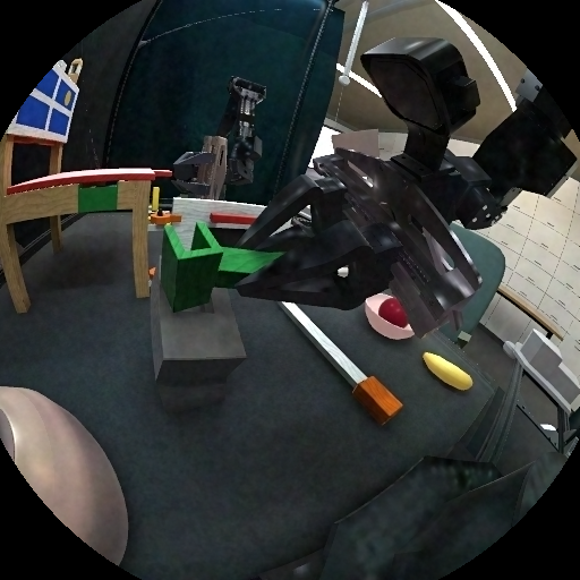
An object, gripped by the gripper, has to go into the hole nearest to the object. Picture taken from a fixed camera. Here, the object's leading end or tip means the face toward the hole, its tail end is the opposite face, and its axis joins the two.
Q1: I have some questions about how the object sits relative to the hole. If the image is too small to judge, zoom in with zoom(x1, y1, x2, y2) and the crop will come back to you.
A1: zoom(90, 200, 250, 360)
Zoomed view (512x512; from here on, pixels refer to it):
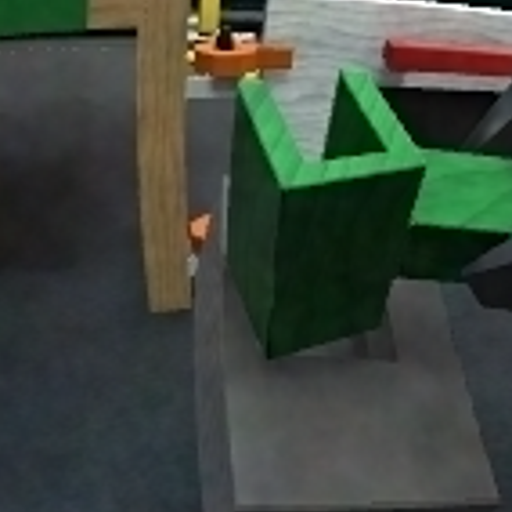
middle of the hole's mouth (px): (321, 286)
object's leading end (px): (297, 286)
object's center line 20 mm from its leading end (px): (308, 210)
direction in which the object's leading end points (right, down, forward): [-0.42, 0.64, 0.64]
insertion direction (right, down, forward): [-0.57, 0.63, 0.52]
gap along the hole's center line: 3.9 mm
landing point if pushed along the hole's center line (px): (292, 299)
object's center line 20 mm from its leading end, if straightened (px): (329, 212)
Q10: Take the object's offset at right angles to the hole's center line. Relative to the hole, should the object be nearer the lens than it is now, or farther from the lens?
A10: Farther
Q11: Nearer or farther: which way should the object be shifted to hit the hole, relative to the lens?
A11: Farther
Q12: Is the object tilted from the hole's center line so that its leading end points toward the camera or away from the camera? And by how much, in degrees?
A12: away, 4 degrees
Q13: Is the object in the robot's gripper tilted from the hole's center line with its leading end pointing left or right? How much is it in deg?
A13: right, 10 degrees
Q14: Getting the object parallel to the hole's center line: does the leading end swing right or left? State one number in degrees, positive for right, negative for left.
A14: -10
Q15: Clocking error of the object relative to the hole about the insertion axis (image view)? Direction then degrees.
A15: CCW 16 deg
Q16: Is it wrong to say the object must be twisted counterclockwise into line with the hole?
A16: Yes
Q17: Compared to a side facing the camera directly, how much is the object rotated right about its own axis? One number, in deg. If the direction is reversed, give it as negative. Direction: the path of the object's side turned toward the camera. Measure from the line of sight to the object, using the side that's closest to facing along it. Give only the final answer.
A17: +27
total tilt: 11 degrees
